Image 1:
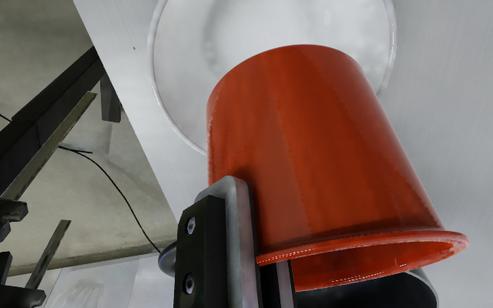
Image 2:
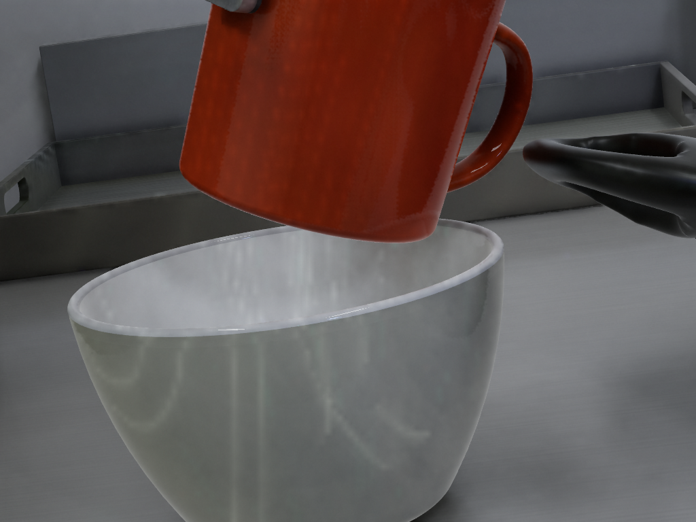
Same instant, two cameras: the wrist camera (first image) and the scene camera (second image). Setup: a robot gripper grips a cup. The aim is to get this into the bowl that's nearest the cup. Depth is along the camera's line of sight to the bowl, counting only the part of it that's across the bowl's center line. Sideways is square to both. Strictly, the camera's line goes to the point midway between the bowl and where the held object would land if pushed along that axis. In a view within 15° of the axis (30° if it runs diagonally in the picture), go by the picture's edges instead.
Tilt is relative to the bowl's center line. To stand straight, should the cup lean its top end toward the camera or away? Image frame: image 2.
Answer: away

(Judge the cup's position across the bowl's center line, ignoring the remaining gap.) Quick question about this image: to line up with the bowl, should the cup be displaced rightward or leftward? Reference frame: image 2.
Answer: It should be displaced leftward.

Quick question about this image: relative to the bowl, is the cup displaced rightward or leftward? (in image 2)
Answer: It's displaced rightward.

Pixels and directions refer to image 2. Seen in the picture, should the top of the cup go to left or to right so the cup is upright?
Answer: left

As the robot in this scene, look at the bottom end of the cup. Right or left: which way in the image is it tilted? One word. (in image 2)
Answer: left

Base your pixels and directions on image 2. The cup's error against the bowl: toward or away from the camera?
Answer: Away

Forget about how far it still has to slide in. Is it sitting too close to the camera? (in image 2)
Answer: No
